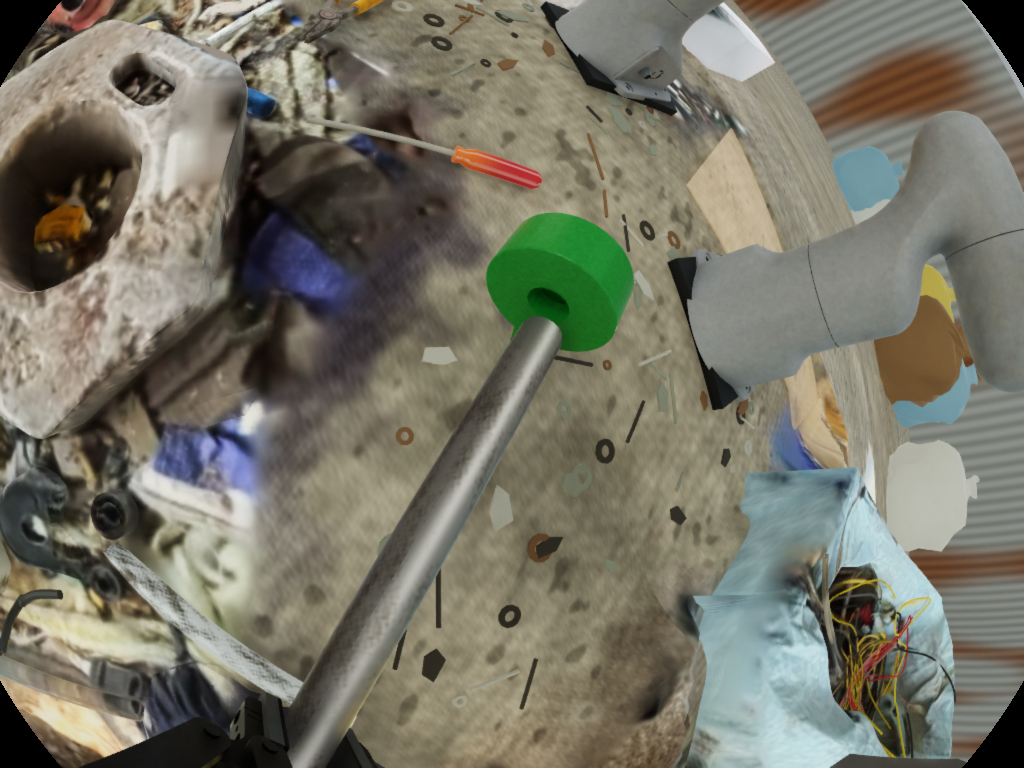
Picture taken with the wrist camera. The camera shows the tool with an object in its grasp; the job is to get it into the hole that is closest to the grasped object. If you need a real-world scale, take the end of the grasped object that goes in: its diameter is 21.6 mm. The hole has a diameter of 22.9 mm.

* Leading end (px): x=543, y=331
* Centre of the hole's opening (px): x=548, y=304
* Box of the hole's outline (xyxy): [527, 287, 569, 321]
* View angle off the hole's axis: 52.6 degrees
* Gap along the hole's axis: 13.6 mm
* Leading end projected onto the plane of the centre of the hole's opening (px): x=554, y=312

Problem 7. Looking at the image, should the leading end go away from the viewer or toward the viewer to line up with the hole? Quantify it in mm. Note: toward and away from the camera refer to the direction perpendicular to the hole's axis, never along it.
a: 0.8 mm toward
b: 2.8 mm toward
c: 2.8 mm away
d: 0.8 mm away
b

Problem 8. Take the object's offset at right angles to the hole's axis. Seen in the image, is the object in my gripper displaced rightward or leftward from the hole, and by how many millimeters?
Rightward, 4.6 mm

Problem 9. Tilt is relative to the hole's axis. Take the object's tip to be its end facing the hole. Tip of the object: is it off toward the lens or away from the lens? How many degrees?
Away from the lens, 5.6°

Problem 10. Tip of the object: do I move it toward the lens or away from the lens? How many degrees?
Toward the lens, 5.6°
